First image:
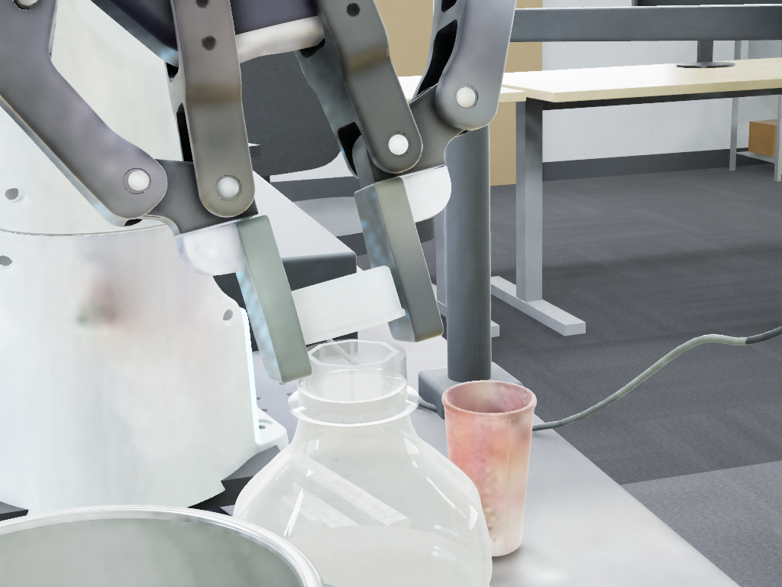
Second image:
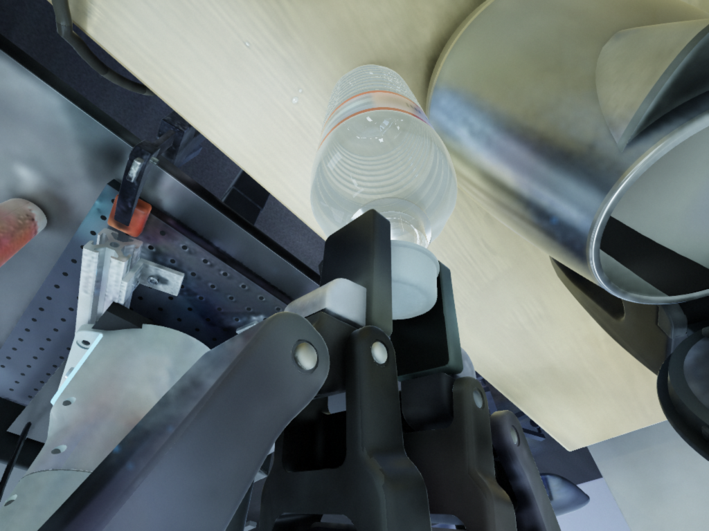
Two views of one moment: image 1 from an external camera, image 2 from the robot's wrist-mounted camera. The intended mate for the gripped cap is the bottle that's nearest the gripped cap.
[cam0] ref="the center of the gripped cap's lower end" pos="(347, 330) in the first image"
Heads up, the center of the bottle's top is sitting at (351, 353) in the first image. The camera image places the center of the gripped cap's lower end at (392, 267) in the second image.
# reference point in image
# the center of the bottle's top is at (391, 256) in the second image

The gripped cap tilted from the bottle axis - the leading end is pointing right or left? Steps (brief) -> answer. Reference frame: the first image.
Leading end at (347, 330)
10 mm back along its center line: (335, 289)
If it were straight, that would be at (345, 288)
The difference has a component of 10.2 px left
At about 4.37 px/mm, that's 10.2 / 4.37 = 2.3 mm
Its tail end leans asin(2.3 / 10) = 13° that way, so its leading end points right
=> right

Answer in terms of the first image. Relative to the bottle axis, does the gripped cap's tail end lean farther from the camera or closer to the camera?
farther

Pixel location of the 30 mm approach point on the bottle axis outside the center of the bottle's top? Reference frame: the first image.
(346, 225)

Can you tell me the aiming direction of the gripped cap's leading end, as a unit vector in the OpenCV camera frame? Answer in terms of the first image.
[0.27, 0.96, 0.03]

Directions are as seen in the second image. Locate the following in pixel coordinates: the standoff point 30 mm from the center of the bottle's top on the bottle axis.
(400, 323)

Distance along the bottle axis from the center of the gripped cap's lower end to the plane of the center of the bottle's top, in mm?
5.3 mm

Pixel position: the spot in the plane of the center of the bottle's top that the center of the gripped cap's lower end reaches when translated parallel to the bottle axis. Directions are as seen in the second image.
(391, 258)

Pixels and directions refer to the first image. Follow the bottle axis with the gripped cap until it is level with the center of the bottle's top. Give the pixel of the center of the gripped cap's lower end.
(348, 352)

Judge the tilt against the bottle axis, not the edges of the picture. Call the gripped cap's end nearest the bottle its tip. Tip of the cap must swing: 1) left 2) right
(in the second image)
1
